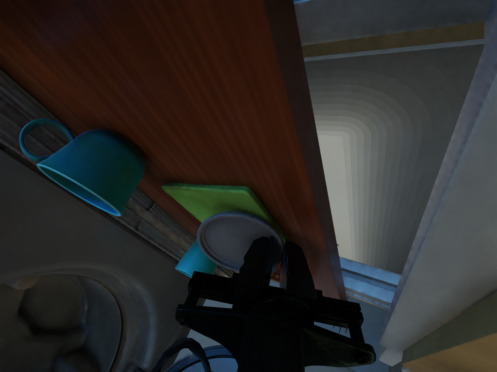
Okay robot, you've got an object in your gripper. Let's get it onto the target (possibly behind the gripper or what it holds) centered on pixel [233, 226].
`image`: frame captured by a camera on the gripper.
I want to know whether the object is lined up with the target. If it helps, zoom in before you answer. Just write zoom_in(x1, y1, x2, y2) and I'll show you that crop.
zoom_in(100, 62, 410, 372)
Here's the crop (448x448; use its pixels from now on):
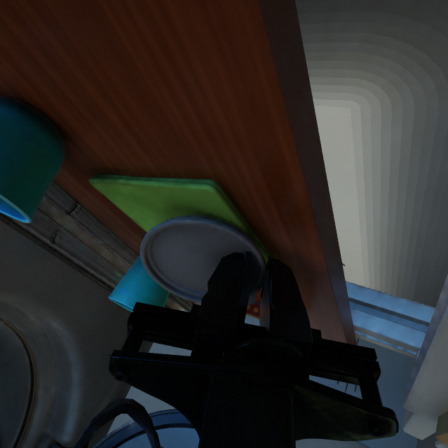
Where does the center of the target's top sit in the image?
x=193, y=238
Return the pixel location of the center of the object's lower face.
x=204, y=257
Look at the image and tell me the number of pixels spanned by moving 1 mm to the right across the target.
1.7
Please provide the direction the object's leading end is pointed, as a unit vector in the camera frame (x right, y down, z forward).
[0.19, -0.61, 0.77]
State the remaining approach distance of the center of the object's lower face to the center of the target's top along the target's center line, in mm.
13.5 mm
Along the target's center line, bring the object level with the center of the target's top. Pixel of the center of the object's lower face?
x=215, y=234
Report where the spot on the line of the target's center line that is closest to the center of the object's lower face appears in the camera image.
x=182, y=258
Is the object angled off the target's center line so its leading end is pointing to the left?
yes
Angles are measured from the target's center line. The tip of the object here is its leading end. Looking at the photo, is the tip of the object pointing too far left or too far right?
It's pointing too far left.
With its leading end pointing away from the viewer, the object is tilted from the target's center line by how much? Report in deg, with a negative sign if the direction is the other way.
25
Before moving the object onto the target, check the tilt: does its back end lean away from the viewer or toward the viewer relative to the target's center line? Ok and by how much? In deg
toward, 25°
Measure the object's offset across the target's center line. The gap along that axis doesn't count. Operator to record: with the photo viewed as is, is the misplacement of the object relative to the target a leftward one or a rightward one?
Rightward
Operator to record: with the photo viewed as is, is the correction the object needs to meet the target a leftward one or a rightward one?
Leftward
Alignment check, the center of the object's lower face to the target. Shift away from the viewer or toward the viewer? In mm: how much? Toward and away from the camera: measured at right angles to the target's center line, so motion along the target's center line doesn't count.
away, 24.0 mm
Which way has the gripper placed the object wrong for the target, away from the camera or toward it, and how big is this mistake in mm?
Toward the camera, 24.0 mm.
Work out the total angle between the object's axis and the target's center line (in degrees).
26°
